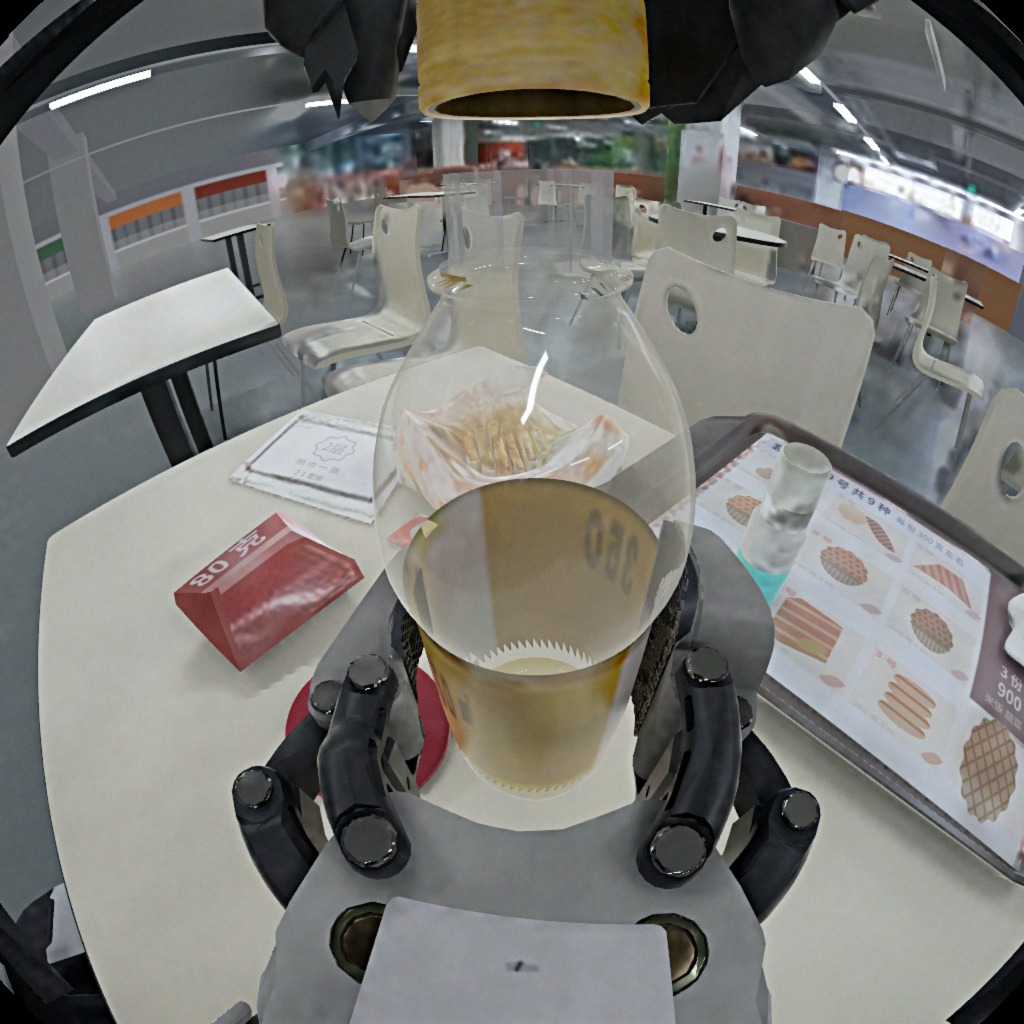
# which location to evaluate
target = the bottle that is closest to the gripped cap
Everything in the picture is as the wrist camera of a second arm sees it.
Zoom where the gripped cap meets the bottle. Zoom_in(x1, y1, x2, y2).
zoom_in(300, 0, 670, 370)
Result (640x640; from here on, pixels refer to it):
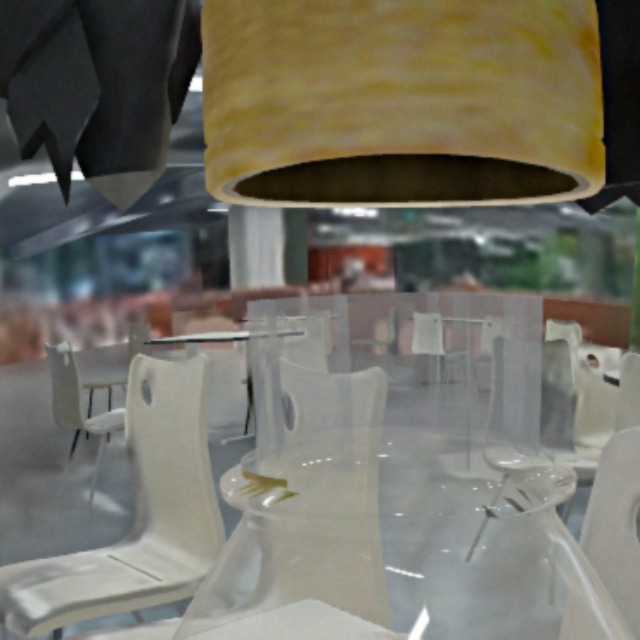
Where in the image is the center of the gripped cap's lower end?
(405, 185)
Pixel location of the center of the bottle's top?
(392, 291)
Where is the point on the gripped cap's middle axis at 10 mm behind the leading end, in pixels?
(401, 70)
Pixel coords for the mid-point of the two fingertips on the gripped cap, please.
(398, 193)
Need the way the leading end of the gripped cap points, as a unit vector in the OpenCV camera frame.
[0.04, 0.77, 0.64]
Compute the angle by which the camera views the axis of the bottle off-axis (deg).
90
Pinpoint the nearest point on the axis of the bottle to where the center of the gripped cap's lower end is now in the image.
(390, 190)
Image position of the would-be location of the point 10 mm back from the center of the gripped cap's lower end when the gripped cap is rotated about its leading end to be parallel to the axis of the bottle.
(403, 69)
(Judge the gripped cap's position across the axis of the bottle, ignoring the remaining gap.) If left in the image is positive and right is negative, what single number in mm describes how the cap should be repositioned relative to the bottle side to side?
+1.2 mm
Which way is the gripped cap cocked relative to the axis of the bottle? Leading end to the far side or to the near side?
Near side
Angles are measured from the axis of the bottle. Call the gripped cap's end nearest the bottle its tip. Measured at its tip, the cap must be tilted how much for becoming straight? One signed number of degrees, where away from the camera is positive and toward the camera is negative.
+2°
